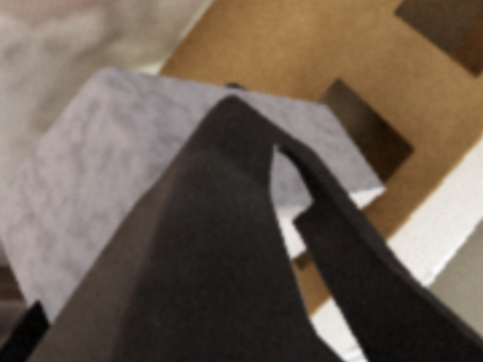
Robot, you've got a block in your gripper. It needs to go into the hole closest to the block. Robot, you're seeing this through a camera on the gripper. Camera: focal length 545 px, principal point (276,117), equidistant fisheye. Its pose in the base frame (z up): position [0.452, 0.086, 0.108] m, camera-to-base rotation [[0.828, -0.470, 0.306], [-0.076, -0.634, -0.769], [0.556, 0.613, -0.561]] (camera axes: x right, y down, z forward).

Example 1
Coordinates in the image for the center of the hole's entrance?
(320,173)
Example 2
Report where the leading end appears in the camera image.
(301,190)
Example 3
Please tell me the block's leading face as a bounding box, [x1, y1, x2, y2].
[227, 104, 387, 270]
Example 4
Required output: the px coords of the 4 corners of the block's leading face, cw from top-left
(227,192), (328,104), (387,188), (275,270)
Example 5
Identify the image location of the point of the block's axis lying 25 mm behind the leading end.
(229,200)
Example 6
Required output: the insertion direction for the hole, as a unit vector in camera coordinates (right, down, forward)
[0.54, 0.25, 0.81]
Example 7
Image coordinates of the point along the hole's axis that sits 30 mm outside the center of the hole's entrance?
(233,142)
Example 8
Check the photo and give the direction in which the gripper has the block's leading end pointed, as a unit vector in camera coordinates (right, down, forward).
[0.50, 0.05, 0.86]
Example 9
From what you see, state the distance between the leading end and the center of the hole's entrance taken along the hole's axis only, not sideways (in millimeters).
5.2
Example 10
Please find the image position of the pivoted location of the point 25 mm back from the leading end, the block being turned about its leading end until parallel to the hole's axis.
(224,169)
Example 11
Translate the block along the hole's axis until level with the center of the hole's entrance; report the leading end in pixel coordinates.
(314,194)
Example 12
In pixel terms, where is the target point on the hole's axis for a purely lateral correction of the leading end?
(308,168)
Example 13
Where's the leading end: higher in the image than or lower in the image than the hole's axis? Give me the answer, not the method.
Lower
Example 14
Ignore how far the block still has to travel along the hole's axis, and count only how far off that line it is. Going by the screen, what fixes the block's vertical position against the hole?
Bring it higher
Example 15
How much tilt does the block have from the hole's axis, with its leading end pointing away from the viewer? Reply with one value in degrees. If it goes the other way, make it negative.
6
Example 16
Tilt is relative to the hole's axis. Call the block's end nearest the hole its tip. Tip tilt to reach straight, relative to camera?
6° toward the camera.
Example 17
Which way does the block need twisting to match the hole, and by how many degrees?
Counterclockwise, 12°
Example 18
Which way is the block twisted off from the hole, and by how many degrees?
Clockwise, 12°
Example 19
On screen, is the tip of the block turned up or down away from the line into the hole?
up
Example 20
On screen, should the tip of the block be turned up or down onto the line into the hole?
down
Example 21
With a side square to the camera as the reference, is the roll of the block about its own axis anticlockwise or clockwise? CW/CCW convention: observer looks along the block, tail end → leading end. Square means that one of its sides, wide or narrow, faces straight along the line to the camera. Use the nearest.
Anticlockwise
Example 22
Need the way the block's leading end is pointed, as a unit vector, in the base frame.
[0.65, -0.74, -0.17]
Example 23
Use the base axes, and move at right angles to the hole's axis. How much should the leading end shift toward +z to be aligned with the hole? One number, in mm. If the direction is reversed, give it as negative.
-2.2
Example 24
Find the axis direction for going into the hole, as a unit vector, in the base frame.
[0.57, -0.82, 0.00]
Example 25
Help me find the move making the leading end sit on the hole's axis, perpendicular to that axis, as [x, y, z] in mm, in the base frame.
[3.3, 2.3, -2.2]
